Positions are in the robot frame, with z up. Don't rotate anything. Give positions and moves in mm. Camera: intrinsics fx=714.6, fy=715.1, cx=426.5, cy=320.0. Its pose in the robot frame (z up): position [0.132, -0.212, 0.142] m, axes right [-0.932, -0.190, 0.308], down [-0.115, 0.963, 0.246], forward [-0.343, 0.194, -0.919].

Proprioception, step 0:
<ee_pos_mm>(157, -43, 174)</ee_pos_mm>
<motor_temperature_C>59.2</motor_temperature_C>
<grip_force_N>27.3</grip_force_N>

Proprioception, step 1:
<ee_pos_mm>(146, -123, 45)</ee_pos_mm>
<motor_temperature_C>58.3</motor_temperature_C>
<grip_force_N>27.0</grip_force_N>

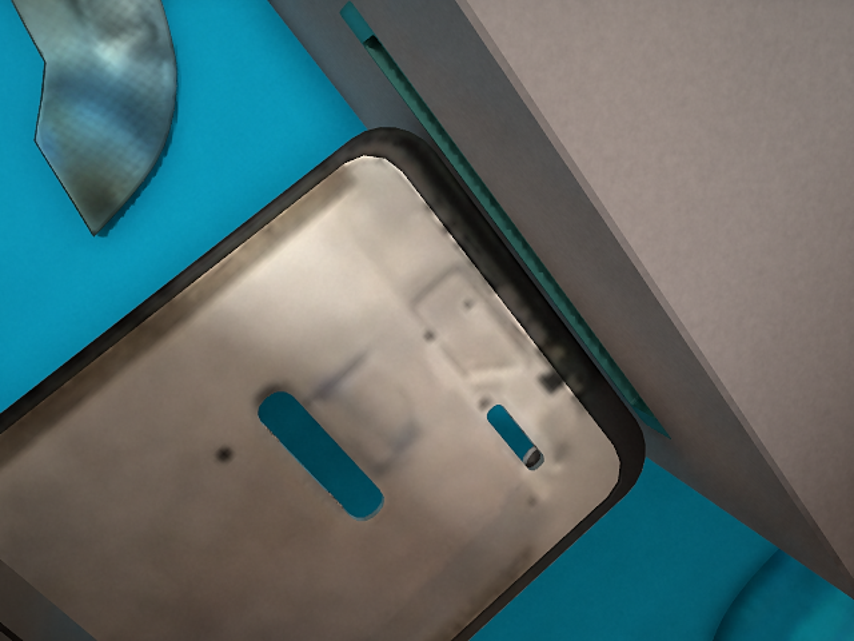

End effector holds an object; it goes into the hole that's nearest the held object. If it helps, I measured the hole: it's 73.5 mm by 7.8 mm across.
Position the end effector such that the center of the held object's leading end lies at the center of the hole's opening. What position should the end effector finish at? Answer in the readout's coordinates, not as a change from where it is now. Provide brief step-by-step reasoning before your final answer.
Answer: Now at (146, -123, 45)
Move by (6, -7, 3)
x: 146 + 6 = 152
y: -123 - 7 = -130
z: 45 + 3 = 48
Final answer: (152, -130, 48)
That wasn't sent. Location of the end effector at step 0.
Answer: (157, -43, 174)
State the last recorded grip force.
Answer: 27.0 N
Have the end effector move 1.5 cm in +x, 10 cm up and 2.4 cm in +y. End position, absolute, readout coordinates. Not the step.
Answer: (161, -99, 145)
